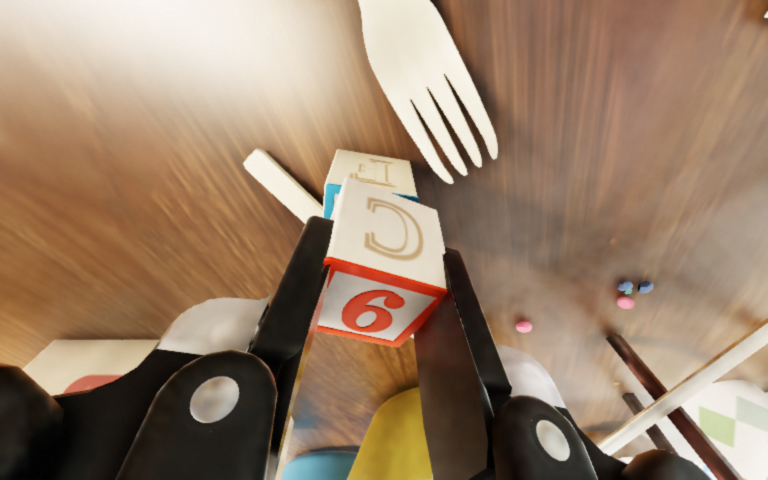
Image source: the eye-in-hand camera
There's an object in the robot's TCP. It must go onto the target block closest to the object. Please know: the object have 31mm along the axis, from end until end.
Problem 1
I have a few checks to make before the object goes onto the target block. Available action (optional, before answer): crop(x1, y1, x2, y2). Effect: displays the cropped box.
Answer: crop(230, 90, 490, 350)
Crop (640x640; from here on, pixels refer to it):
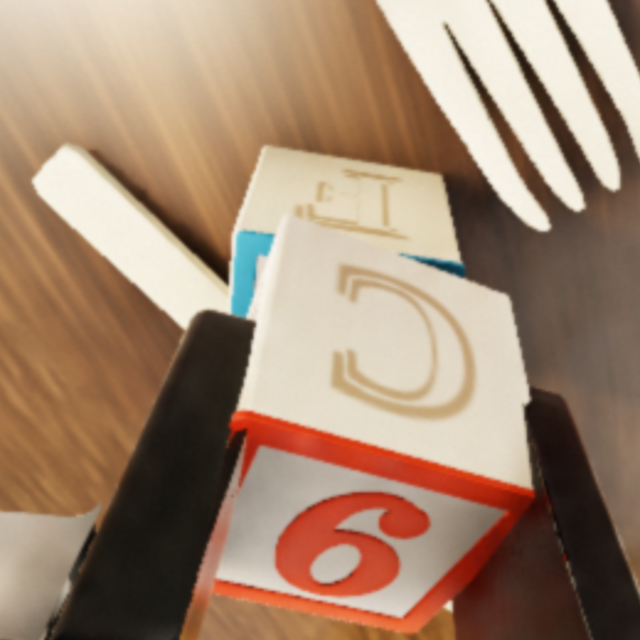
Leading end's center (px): (357, 341)
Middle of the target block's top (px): (335, 342)
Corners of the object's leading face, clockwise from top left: (285, 208), (511, 293), (410, 439), (223, 382)
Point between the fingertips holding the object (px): (364, 416)
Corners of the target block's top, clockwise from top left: (228, 229), (467, 266), (420, 434), (221, 408)
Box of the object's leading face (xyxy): [223, 208, 511, 439]
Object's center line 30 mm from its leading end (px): (337, 543)
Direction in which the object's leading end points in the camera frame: [0.04, -0.69, 0.73]
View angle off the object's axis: 41.1°
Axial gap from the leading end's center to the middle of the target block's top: 0.002 m
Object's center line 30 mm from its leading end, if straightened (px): (350, 520)
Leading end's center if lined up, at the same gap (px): (334, 352)
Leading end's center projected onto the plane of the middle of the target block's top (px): (357, 331)
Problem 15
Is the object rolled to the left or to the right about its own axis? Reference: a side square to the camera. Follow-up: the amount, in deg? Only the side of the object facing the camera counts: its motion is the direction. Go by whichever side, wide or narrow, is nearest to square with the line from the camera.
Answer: Right, 17.0°
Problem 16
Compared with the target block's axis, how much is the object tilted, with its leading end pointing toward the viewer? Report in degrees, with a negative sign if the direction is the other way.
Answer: 7.1
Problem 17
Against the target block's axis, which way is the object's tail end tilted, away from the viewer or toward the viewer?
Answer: Away
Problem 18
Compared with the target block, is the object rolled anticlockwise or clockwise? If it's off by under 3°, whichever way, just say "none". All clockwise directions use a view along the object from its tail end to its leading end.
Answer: Clockwise
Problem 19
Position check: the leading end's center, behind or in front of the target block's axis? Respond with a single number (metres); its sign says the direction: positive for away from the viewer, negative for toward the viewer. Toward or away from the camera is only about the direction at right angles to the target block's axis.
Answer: -0.002
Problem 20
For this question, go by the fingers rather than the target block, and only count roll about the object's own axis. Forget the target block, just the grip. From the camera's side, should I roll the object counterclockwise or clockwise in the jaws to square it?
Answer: counterclockwise
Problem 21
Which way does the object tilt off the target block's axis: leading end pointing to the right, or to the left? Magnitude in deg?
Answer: Right, 2.0°
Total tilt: 7.4°
